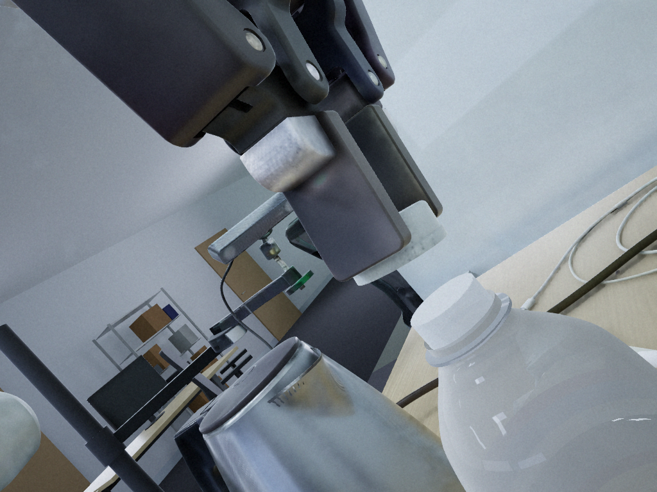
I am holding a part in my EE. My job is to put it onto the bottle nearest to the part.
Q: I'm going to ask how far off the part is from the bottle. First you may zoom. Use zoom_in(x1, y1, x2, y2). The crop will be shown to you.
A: zoom_in(330, 170, 510, 350)
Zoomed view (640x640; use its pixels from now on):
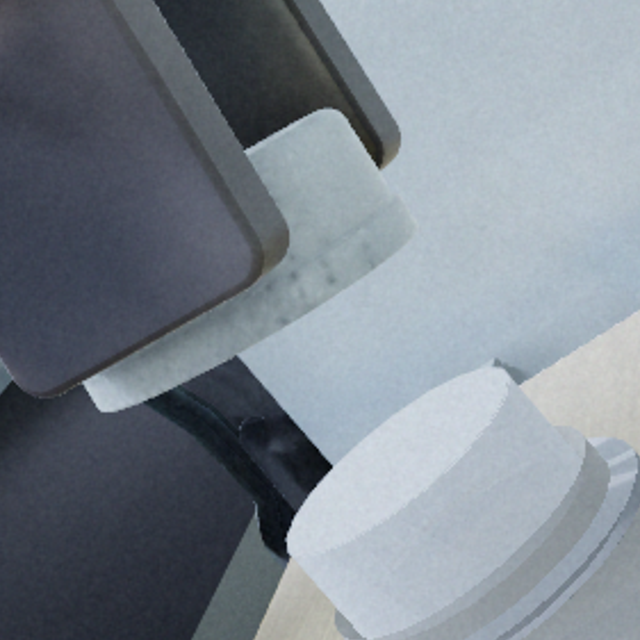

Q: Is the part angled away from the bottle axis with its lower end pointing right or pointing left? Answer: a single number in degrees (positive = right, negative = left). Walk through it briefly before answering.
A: Lower end at [257, 319]
10 mm back along its center line: [191, 208]
If it were straight, that would be at [172, 222]
The difference has a component of 23.4 px right
At about 13.04 px/mm, that's 23.4 / 13.04 = 1.8 mm
Its tail end leans asin(1.8 / 10) = 10° that way, so its lower end points left
So: -10

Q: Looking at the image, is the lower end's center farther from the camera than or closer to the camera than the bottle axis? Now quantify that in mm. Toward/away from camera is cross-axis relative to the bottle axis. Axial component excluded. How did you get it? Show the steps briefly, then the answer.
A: Lower end at [257, 319], bottle at [393, 459]
Gap along the axis ≈ 16.0 mm
Pushed straight on, it lands at [392, 473]
Its miss has a component of 10.0 px closer to the camera
Scale that way ≈ 3.53 px/mm
Offset = 10.0 / 3.53 = 2.8 mm
So: 2.8 mm closer

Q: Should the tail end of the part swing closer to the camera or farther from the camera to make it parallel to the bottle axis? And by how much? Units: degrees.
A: 3° closer

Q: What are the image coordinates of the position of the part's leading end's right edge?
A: [417, 226]

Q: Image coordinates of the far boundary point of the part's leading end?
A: [245, 307]

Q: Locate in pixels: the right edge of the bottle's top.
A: [503, 367]

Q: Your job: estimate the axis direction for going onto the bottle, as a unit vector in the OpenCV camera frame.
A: [0.66, 0.75, 0.05]

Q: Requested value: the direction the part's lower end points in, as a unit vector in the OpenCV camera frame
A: [0.51, 0.86, 0.01]

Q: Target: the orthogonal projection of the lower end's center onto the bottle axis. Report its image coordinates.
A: [261, 308]

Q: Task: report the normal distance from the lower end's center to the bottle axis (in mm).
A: 3.0
